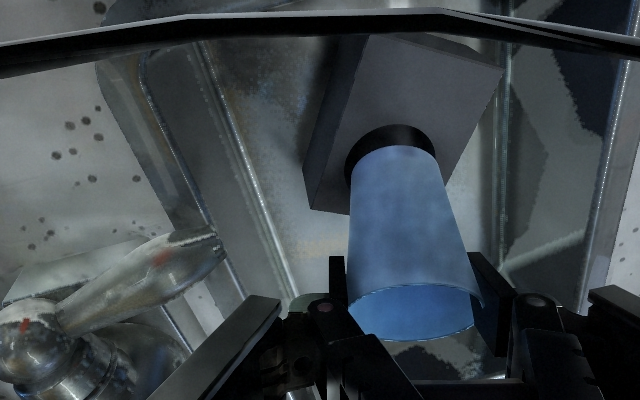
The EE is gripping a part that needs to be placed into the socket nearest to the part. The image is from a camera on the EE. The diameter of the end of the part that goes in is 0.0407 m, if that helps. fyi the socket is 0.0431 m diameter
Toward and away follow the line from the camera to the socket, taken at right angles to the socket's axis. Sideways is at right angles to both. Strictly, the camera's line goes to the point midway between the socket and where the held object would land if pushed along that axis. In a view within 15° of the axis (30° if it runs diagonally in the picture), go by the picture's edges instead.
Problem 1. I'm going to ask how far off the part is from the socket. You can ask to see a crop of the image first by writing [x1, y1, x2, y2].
[230, 50, 580, 400]
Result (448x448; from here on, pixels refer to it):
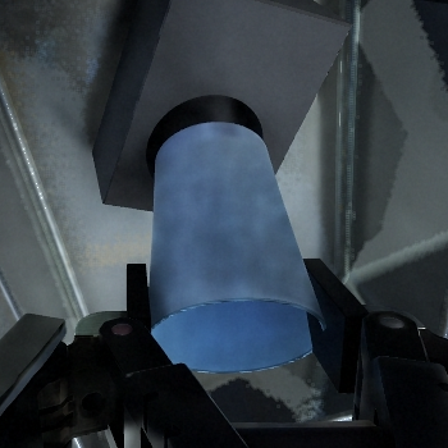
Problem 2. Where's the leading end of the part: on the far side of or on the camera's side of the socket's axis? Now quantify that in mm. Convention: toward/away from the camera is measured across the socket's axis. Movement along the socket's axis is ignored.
0.0 mm
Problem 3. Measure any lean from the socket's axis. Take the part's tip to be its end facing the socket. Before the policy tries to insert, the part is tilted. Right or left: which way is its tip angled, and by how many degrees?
Right, 16 degrees
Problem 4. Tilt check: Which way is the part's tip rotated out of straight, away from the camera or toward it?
The tip is rotated 11° toward the camera.
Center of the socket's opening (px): [204, 150]
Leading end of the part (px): [210, 159]
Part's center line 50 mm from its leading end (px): [227, 287]
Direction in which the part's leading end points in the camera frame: [0.01, -0.78, 0.63]
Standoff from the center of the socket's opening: 7.0 mm
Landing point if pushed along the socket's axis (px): [205, 150]
